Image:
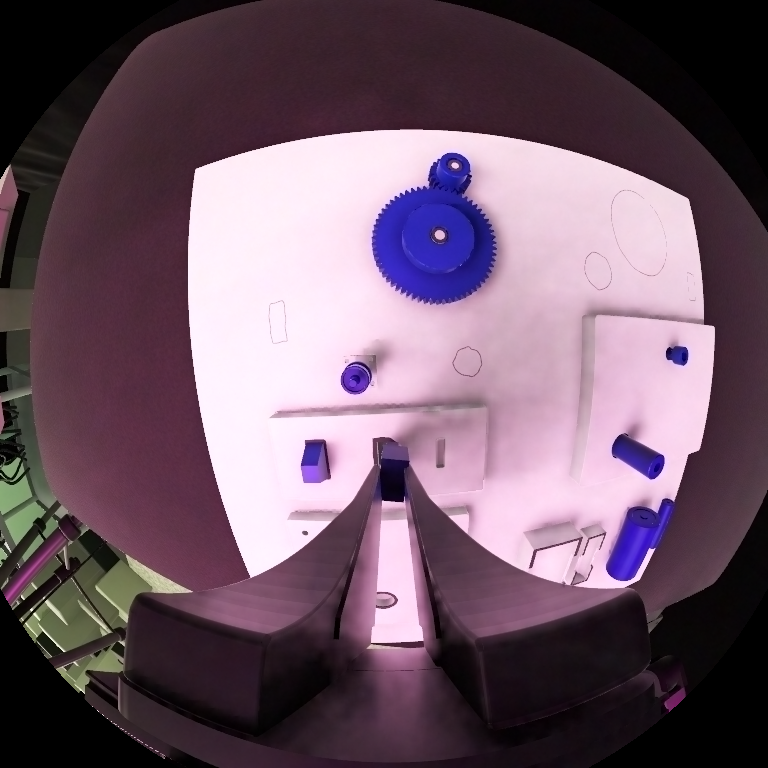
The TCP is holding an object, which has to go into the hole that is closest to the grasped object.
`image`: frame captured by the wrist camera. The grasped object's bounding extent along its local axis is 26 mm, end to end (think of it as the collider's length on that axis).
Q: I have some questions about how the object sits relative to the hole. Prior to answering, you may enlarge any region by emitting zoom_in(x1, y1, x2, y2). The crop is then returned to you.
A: zoom_in(340, 400, 440, 500)
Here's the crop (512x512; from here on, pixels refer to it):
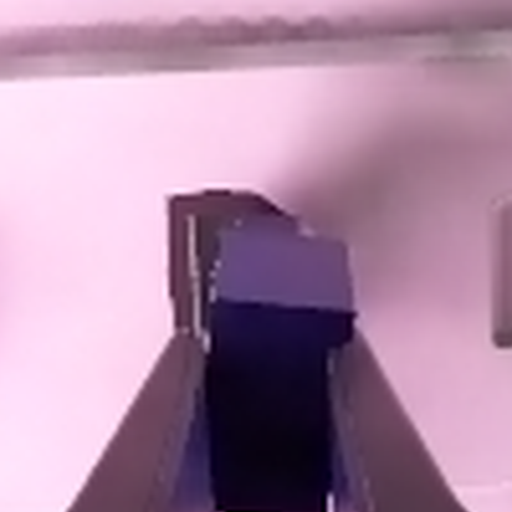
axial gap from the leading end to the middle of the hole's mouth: 3.6 mm
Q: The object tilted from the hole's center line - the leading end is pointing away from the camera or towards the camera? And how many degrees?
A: away, 0.8 degrees
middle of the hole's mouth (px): (240, 295)
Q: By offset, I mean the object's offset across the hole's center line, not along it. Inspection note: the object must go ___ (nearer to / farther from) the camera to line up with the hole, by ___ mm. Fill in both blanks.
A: Farther from, 2.1 mm
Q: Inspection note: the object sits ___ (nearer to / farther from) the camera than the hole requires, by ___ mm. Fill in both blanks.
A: Nearer to, 2.1 mm
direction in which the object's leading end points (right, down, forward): [0.03, -0.17, 0.98]
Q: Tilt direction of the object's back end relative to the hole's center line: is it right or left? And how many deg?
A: left, 1.2 degrees
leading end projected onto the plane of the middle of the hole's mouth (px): (270, 276)
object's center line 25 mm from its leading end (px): (271, 408)
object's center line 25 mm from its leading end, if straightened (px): (277, 411)
